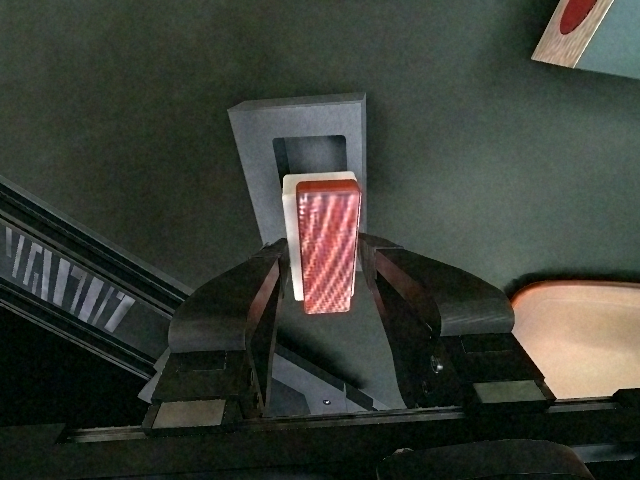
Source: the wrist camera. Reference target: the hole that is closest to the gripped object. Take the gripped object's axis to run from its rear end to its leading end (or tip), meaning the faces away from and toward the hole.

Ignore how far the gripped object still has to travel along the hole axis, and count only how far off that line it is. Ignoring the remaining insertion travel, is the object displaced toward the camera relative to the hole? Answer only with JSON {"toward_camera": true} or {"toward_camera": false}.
{"toward_camera": false}

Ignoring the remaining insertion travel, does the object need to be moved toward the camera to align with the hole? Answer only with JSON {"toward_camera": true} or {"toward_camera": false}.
{"toward_camera": true}

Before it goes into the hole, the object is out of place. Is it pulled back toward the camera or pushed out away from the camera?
Pushed out

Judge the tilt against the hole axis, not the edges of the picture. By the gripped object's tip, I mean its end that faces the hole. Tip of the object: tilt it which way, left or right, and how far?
16° to the right

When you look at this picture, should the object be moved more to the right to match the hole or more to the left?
left

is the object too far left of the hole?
no

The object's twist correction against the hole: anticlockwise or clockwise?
The twist correction is anticlockwise.

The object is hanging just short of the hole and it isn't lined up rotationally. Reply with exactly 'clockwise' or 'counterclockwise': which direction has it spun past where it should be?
clockwise

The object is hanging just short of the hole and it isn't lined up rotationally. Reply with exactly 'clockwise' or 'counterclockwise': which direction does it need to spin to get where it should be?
counterclockwise
